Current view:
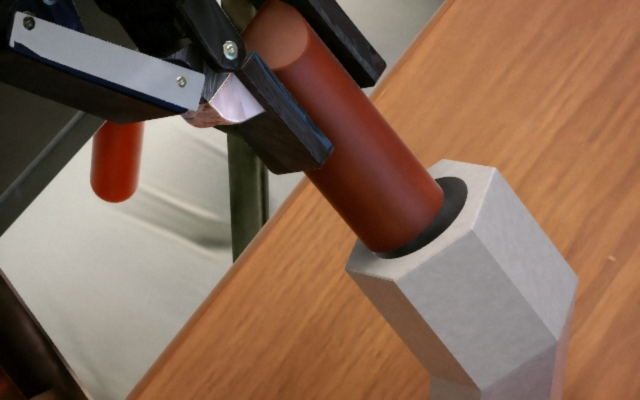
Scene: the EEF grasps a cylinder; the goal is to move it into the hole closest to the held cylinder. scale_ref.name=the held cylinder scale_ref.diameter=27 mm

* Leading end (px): (404, 218)
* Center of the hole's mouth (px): (418, 217)
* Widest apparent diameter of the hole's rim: 116 px
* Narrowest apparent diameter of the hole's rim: 53 px
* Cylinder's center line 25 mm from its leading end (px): (353, 157)
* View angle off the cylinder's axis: 63°
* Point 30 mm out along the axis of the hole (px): (359, 141)
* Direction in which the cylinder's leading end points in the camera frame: [0.58, 0.69, 0.43]

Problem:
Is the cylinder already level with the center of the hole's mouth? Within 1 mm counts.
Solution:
Yes
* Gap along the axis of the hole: 1 mm

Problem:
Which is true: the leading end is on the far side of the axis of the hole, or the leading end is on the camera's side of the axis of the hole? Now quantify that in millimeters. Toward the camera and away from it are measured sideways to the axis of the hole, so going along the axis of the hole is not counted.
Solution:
3 mm to the far side

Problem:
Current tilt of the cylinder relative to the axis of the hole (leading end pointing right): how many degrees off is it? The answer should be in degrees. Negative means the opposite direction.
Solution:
1

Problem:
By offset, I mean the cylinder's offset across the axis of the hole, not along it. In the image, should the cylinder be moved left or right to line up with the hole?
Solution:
Right

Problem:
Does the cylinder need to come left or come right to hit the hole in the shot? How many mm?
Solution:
Right, 3 mm
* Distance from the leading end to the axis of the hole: 5 mm
